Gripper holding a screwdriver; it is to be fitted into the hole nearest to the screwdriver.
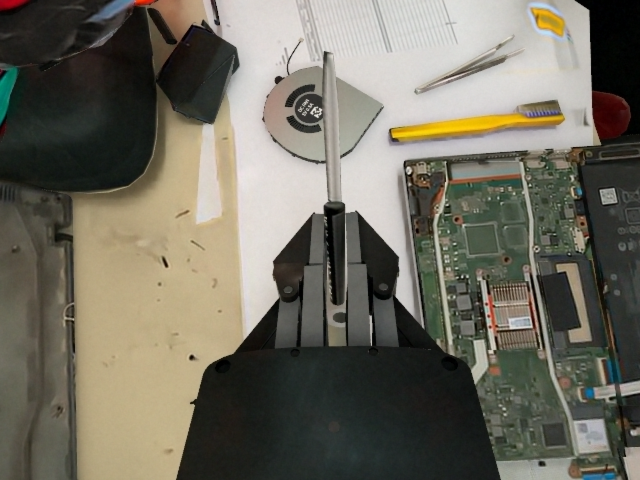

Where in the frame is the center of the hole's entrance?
(340, 317)

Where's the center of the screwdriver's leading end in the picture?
(337, 298)

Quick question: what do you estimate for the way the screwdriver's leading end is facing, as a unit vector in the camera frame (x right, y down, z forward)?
[0.06, 0.75, 0.66]

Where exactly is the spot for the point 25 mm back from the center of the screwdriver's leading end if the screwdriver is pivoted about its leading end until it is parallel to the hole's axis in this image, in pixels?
(336, 262)

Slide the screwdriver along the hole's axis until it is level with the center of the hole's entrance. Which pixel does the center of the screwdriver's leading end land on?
(338, 318)

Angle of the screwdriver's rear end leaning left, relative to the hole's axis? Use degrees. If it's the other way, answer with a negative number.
0.0

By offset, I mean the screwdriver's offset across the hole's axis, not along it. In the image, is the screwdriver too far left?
Yes

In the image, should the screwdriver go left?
No

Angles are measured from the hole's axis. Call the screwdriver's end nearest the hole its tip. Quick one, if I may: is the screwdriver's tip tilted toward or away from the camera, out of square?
Away

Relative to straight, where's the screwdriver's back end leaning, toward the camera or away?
It's leaning toward the camera.
